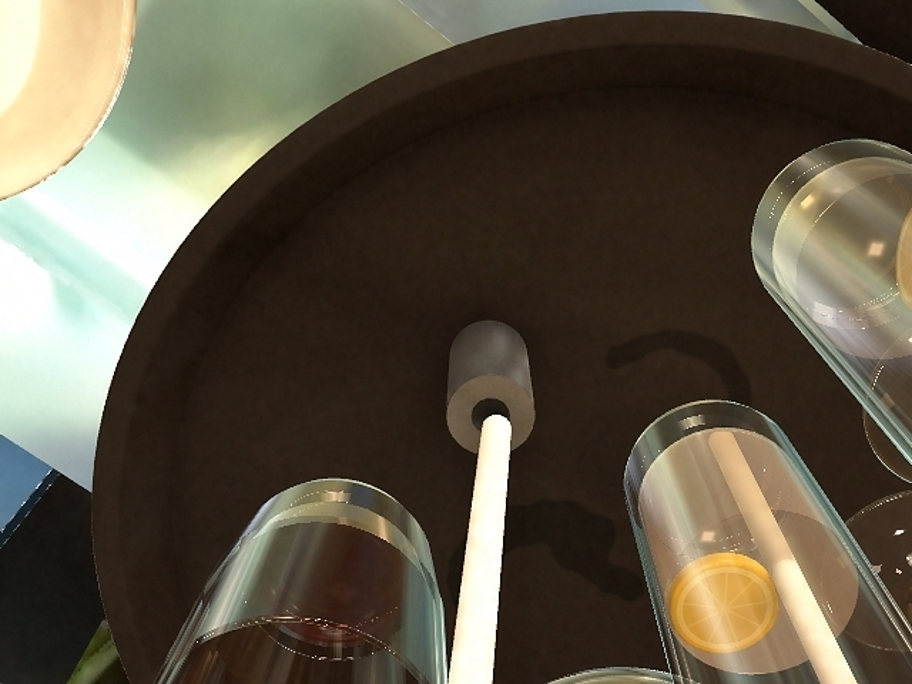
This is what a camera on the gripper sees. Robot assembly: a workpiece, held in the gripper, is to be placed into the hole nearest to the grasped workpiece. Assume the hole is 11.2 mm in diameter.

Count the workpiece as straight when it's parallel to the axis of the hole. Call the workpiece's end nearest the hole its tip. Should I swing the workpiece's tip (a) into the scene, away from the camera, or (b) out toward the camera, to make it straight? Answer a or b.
a

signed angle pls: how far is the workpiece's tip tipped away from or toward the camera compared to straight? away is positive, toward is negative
-2°

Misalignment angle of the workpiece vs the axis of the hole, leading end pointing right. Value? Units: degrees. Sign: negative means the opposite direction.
4

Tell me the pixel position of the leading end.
[496, 428]

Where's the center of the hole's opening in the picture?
[490, 416]

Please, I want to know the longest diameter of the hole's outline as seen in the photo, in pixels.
40 px

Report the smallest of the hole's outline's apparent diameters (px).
36 px

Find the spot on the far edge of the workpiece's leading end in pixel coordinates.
[497, 441]

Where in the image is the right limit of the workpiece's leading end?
[511, 427]

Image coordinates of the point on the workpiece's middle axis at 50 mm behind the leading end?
[486, 523]

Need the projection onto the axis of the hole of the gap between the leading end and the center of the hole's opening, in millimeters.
8.2 mm

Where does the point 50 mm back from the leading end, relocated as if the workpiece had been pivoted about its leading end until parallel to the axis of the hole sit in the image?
[500, 517]

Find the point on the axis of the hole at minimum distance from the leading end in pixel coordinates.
[490, 428]

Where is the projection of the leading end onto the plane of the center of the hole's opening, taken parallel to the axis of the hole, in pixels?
[496, 416]
